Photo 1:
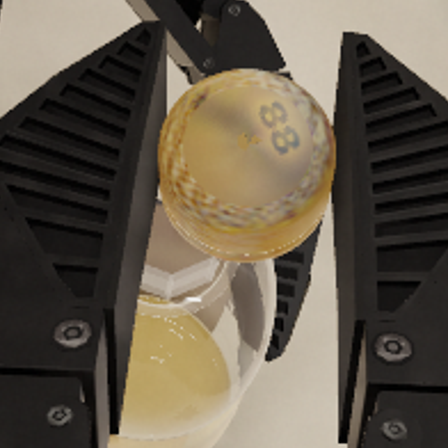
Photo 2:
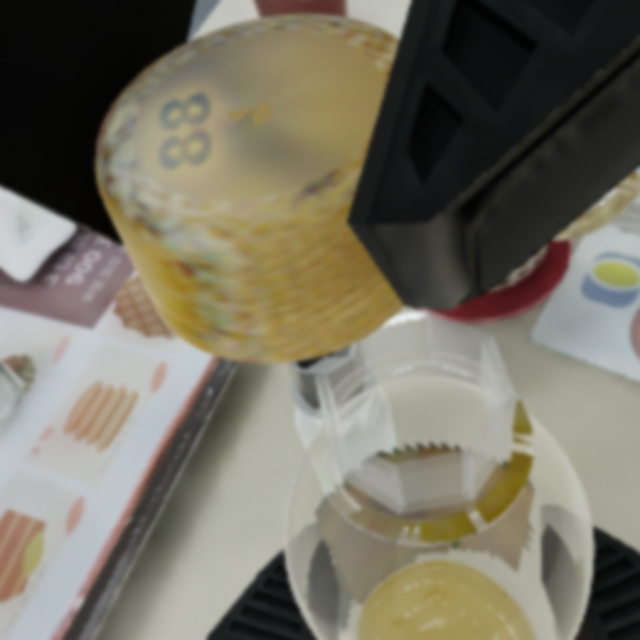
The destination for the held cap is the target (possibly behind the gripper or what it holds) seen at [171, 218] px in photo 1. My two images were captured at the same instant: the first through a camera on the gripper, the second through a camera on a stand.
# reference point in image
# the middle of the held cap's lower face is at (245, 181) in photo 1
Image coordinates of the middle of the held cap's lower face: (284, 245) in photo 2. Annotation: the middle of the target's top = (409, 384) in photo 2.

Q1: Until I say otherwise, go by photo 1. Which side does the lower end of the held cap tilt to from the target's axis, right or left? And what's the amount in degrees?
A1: 5° right

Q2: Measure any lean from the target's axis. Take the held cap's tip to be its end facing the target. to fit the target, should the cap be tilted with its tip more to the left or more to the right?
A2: left
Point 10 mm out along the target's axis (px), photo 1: (174, 201)
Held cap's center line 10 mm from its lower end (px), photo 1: (247, 160)
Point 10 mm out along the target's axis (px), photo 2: (403, 339)
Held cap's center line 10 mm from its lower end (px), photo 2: (268, 171)
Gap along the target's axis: 23.7 mm
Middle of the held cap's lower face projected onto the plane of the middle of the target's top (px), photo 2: (322, 367)
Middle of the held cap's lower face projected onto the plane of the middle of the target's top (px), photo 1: (232, 223)

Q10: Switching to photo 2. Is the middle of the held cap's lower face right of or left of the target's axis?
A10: Left

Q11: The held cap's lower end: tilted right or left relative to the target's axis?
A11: Left

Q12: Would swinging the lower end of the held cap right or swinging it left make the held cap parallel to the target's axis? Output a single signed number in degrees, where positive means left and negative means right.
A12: -4
